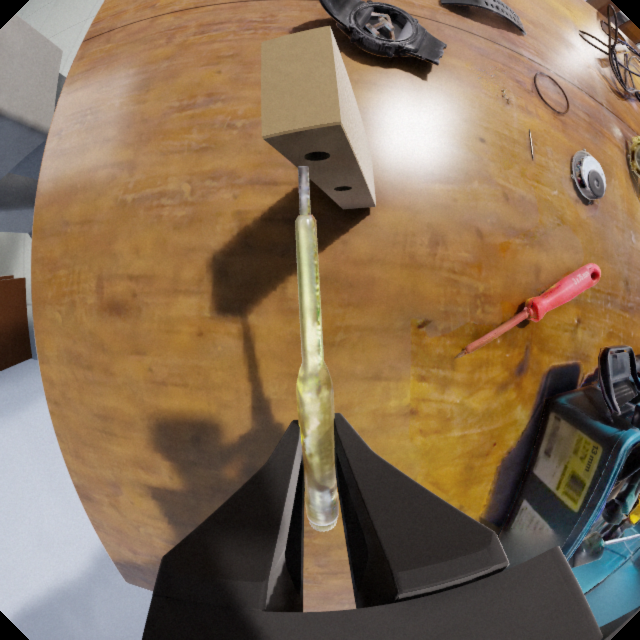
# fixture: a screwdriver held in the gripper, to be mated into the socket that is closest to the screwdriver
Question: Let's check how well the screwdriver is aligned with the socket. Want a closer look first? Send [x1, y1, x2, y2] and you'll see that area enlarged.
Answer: [230, 120, 380, 270]
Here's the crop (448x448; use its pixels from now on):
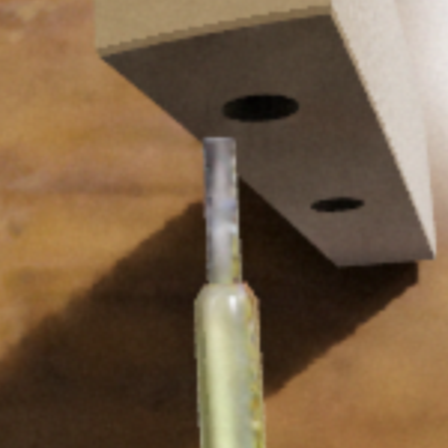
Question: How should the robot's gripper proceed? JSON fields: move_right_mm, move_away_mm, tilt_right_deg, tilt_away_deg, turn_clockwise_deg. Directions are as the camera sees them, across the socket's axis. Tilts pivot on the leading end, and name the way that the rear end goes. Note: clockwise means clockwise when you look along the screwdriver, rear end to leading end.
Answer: {"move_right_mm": 4.0, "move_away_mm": -1.5, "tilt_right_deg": 1, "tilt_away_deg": -8, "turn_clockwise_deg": 0}
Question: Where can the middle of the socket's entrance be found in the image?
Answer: (260, 108)
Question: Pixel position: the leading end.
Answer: (218, 138)
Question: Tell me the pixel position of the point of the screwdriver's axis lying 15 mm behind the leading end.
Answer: (225, 295)
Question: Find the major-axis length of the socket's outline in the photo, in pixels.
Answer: 79
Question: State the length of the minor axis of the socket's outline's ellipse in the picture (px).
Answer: 27
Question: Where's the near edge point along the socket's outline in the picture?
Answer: (260, 94)
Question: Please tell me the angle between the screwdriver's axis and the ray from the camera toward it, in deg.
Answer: 78
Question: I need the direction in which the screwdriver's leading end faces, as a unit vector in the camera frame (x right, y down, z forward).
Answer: [-0.04, -0.95, -0.31]
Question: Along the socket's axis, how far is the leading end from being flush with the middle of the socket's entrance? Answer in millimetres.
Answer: 2.2 mm
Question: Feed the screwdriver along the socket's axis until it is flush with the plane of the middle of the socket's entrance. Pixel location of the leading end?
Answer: (217, 116)
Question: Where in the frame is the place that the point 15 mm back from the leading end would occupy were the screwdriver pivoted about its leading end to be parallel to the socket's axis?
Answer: (228, 292)
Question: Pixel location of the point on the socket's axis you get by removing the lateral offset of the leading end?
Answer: (261, 130)
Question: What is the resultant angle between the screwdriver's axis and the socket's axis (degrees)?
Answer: 8
